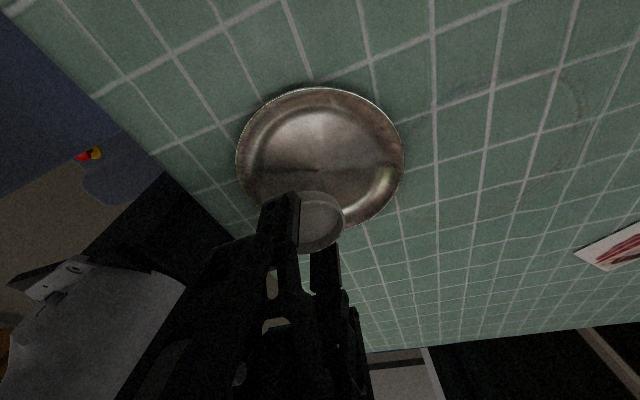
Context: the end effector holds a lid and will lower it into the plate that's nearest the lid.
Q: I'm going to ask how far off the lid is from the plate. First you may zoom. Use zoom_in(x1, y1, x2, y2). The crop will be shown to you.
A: zoom_in(170, 0, 510, 340)
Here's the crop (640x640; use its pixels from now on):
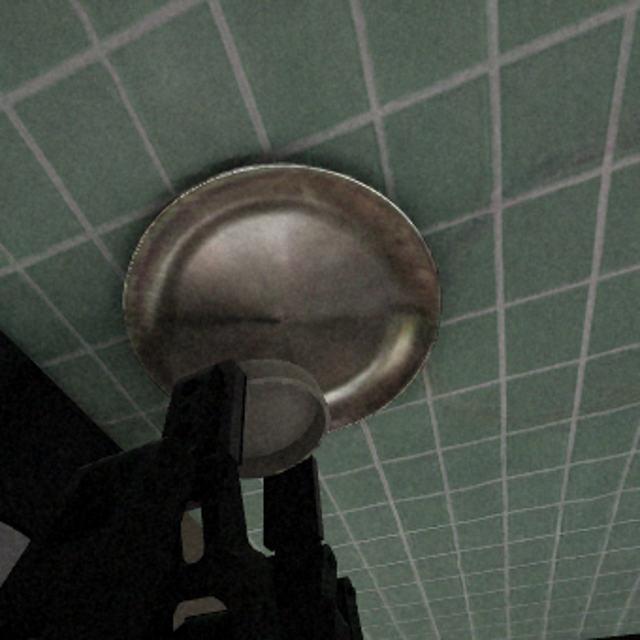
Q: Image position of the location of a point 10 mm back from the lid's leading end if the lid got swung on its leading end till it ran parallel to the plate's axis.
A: (255, 431)
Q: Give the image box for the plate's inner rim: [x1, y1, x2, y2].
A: [128, 172, 432, 436]
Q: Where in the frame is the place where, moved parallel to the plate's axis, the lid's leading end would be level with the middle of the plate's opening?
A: (260, 354)
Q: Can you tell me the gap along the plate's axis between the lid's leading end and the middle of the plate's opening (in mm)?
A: 38.2 mm
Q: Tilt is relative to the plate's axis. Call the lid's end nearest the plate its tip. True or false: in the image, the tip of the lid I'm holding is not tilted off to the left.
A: False
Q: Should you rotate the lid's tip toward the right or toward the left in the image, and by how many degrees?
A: Toward the right, 12.7°
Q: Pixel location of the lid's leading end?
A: (256, 412)
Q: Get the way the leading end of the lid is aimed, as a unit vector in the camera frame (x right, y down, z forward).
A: [-0.23, -0.62, 0.75]
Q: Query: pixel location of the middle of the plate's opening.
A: (280, 336)
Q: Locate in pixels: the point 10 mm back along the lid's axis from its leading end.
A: (261, 431)
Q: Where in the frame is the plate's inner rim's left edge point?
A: (128, 331)
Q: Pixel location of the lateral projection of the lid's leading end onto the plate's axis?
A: (281, 393)
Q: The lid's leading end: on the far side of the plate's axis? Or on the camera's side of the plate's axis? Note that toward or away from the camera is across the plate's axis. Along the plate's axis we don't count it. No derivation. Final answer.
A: Far side
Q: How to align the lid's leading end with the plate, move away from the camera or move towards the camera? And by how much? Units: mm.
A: Towards, 10.4 mm
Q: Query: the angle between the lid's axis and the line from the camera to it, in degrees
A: 44.9°
